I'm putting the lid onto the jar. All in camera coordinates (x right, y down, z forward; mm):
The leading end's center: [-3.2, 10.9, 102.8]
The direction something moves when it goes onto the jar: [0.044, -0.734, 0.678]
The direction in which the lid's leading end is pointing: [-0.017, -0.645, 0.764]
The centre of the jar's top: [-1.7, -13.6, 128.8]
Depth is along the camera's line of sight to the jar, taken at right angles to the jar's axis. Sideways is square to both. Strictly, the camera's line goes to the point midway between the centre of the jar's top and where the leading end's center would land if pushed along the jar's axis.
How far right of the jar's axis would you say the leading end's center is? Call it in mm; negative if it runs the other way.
-0.2
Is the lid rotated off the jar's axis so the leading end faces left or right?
left
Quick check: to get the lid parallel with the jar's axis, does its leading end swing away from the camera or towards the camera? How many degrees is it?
7° towards
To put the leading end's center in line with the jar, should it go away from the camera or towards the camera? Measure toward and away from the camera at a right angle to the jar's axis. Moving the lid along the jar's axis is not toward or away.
away
